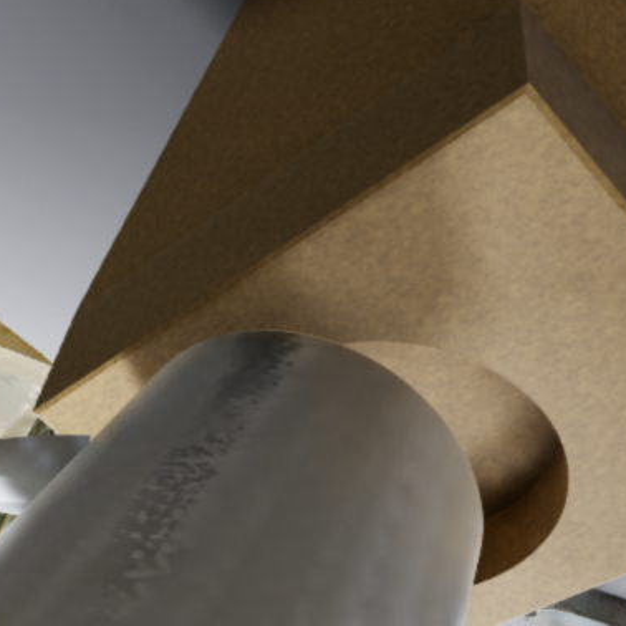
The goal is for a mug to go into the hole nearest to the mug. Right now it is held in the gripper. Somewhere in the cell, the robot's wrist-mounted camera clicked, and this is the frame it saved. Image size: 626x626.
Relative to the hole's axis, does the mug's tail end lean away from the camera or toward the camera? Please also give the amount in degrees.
6° toward
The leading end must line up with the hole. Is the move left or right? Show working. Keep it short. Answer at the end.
Leading end at (302, 483), hole at (386, 478)
Gap along the axis ≈ 18.4 mm
Pushed straight in, it lands at (311, 421)
Its miss has a component of 81.3 px left
Scale that way ≈ 4.74 px/mm
Offset = 81.3 / 4.74 = 17.2 mm
So: right
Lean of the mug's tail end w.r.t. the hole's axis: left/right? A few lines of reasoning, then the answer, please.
Leading end at (302, 483)
30 mm back along its center line: (247, 582)
If it were straight, that would be at (284, 604)
The difference has a component of 38.4 px left
At about 5.65 px/mm, that's 38.4 / 5.65 = 6.8 mm
Its tail end leans asin(6.8 / 30) = 13° that way, so its leading end points right
So: left
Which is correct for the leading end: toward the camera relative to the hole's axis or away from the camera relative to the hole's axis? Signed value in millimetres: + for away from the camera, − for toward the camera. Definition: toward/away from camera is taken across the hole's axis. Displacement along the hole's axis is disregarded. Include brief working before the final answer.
Leading end at (302, 483), hole at (386, 478)
Gap along the axis ≈ 18.4 mm
Pushed straight in, it lands at (311, 421)
Its miss has a component of 47.4 px toward the camera
Scale that way ≈ 3.42 px/mm
Offset = 47.4 / 3.42 = 13.9 mm
So: -13.9
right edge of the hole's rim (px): (565, 501)
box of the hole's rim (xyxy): [215, 342, 568, 594]
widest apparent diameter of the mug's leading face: 364 px
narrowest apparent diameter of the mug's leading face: 270 px
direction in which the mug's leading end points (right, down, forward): [0.40, -0.44, 0.81]
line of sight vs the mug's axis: 42°
